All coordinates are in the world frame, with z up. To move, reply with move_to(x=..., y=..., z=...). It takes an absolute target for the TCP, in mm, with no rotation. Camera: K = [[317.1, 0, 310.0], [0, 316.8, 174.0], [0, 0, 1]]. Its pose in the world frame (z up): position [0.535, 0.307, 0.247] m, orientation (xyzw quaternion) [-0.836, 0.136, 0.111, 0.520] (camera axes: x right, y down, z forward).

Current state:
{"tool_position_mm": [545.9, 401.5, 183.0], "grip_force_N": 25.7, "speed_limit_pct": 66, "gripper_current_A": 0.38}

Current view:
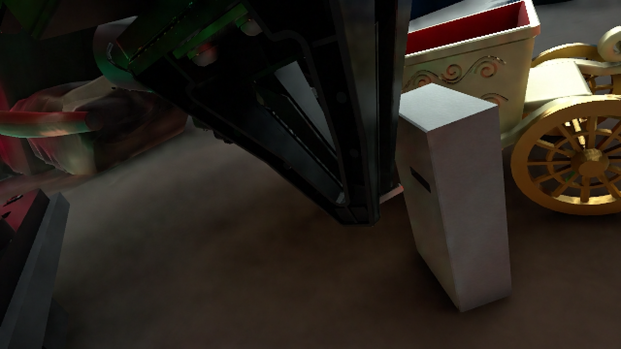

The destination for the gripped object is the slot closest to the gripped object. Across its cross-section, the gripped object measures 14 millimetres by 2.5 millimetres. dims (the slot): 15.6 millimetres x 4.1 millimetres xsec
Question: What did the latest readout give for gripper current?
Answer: 0.38 A
